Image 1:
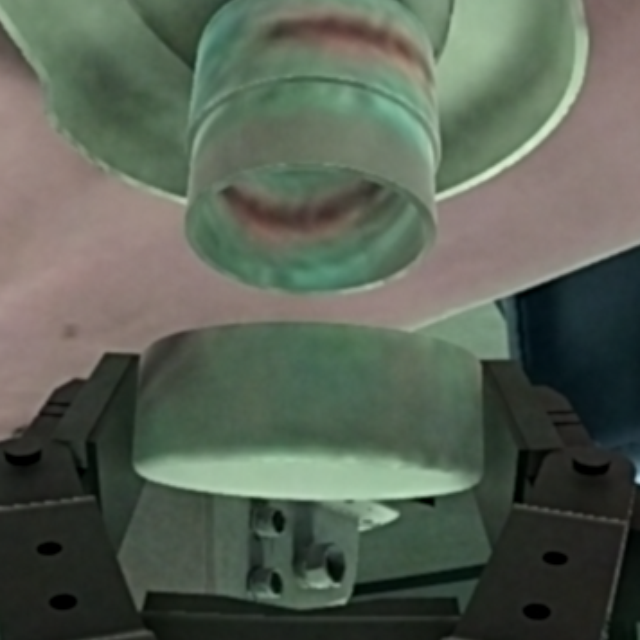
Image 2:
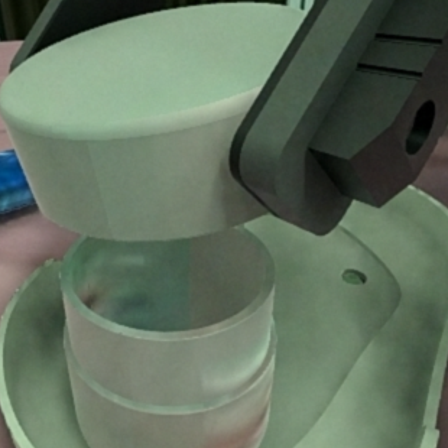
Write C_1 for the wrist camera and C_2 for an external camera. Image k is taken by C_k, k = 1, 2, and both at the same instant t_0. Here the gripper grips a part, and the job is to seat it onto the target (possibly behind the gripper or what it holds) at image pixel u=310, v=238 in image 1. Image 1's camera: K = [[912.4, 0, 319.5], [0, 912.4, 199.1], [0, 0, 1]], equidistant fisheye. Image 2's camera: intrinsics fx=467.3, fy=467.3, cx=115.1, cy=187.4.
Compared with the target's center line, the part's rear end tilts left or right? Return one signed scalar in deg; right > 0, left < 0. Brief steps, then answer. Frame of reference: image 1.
Leading end at (310, 368)
10 mm back along its center line: (308, 428)
If it were straight, that would be at (309, 426)
The difference has a component of 0.2 px left
At about 6.25 px/mm, that's 0.2 / 6.25 = 0.0 mm
Its rear end leans asin(0.0 / 10) = 0° that way
So: 0
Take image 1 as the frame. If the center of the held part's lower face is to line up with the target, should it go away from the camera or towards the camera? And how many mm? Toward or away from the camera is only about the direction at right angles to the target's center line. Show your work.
Image 1: leading end at (310, 368), target at (310, 238)
Image 2: leading end at (170, 147), target at (164, 260)
Let g be the gap along the axis, d the offset away from image 1's camera, and s the offset to the right in image 1
s ≈ 0.7 mm
In image 1 it looks 21.3 mm out along the axis: 0.86 g + 0.51 d = 21.3
In image 2 it looks 21.2 mm out along the axis: 0.8 g - 0.38 d - 0.46 s = 21.2
Solving: g = 26.0 mm, d = -2.0 mm
So: Away, 2.0 mm
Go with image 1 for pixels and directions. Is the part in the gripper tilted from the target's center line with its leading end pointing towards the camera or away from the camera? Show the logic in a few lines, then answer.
If it were straight, the part would be seen about 68° from end-on
It's seen about 76° from end-on
Its rear end leans 76 - 68 = 8° away from the camera, so its leading end points towards the camera
So: Towards
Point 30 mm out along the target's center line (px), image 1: (305, 395)
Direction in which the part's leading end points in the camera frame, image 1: [0.03, -0.91, 0.41]
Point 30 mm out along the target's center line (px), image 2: (159, 129)
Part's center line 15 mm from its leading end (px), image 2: (157, 72)
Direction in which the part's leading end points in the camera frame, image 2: [0.21, 0.82, 0.53]
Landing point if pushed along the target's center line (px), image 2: (173, 258)
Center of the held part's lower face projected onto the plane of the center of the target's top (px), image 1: (314, 232)
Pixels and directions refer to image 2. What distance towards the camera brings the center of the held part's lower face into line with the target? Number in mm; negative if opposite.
0.7
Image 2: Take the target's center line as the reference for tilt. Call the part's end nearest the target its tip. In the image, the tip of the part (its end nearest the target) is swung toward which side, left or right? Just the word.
right
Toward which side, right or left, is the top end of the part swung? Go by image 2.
left
